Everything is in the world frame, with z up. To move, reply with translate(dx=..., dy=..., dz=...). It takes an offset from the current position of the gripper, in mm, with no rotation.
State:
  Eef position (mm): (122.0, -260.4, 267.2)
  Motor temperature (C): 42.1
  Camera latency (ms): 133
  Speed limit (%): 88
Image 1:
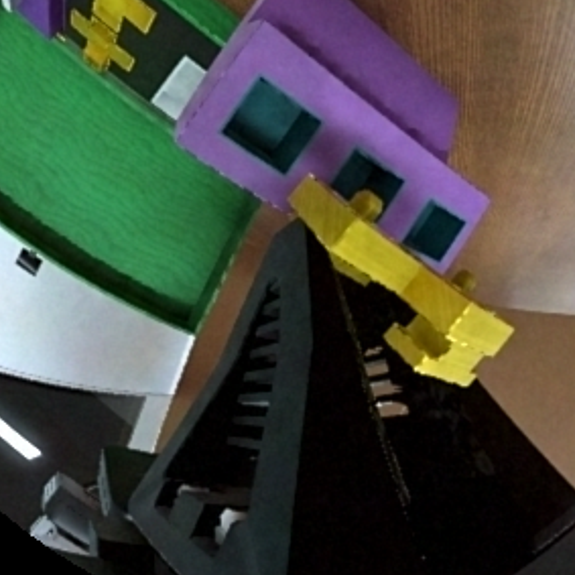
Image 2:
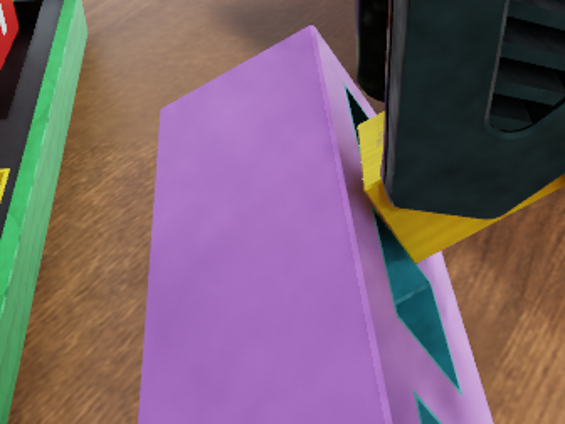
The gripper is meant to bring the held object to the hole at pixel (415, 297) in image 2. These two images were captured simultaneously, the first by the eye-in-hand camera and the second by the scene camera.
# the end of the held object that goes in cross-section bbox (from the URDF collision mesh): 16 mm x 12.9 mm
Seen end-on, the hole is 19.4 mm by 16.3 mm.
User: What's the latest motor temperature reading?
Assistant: 42.1 C

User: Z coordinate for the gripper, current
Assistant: 267.2 mm
